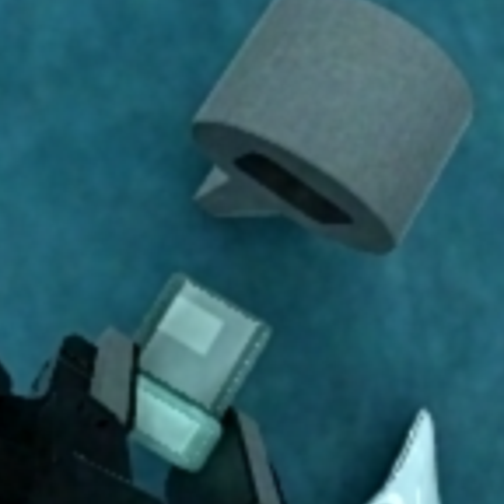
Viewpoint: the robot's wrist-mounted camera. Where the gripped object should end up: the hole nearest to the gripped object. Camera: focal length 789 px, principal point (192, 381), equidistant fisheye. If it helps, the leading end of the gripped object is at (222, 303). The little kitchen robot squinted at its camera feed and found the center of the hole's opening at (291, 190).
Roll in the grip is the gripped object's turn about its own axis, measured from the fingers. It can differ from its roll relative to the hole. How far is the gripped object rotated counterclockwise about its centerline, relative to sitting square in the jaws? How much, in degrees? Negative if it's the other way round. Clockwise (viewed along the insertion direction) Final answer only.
16
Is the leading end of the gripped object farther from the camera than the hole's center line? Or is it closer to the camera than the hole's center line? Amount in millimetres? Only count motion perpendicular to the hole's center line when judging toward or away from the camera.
Can't tell exactly from this view: probably between 9 mm closer and 4 mm farther. I'd look again from closer, or from another side.
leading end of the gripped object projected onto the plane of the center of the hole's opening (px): (293, 188)
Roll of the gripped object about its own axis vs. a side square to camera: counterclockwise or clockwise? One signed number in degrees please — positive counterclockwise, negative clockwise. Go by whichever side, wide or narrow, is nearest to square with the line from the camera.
1
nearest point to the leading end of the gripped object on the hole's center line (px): (221, 304)
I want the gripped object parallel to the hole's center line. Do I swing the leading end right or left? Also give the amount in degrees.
0°
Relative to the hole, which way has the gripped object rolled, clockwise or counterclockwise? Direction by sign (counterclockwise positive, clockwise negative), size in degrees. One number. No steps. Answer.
15
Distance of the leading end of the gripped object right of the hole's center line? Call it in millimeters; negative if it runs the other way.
0
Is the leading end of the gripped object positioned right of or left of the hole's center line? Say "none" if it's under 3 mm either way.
none
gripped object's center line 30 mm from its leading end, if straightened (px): (145, 430)
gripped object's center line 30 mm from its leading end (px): (145, 432)
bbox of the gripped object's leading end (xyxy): [174, 267, 276, 337]
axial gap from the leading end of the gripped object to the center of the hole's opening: 28 mm
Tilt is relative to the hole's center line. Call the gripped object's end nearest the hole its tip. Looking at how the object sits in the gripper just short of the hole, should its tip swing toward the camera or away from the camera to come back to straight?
Its tip should swing 4° toward the camera.
